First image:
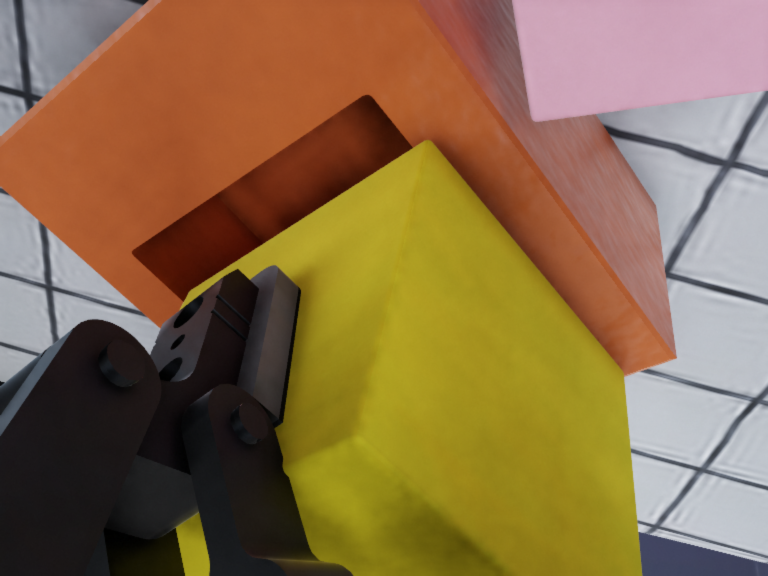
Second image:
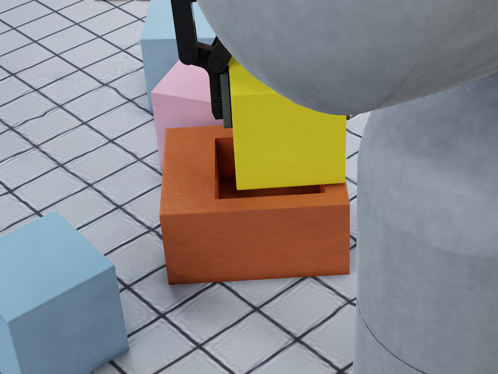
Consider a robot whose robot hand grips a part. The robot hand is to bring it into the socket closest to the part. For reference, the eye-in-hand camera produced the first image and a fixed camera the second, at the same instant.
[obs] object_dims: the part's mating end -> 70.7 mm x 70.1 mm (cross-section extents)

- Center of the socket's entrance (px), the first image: (347,298)
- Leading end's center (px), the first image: (402,330)
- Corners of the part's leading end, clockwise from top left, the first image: (188,289), (429,134), (625,371), (384,464)
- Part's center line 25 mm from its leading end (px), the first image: (384,414)
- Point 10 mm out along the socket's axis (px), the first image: (336,328)
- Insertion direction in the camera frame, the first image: [0.18, -0.64, 0.75]
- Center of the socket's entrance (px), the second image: (268,164)
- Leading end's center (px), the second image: (287,156)
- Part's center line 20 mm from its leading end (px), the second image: (286,131)
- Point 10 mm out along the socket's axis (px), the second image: (267,152)
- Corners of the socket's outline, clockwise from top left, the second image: (214,138), (317,131), (325,192), (214,199)
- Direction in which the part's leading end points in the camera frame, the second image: [0.05, 0.81, 0.59]
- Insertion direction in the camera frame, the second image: [0.06, 0.80, 0.59]
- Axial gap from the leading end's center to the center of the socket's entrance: 1.0 mm
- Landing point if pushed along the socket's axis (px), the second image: (287,158)
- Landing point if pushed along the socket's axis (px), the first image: (403,327)
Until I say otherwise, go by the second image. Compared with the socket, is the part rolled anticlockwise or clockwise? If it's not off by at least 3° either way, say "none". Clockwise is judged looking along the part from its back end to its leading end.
none
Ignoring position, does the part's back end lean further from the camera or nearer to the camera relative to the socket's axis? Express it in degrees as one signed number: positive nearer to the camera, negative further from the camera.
-1
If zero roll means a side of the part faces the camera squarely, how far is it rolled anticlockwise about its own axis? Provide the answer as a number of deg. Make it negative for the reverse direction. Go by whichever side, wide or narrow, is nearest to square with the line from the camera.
3
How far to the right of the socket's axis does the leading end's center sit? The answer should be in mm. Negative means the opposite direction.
12.9
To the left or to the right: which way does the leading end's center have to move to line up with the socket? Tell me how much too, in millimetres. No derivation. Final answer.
12.9 mm left
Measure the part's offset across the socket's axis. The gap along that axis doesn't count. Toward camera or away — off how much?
6.2 mm away from the camera.
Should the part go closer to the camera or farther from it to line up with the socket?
Closer
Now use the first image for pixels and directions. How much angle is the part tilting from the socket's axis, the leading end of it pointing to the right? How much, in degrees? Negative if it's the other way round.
-1
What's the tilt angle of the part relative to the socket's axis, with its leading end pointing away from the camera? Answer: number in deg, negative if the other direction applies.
0
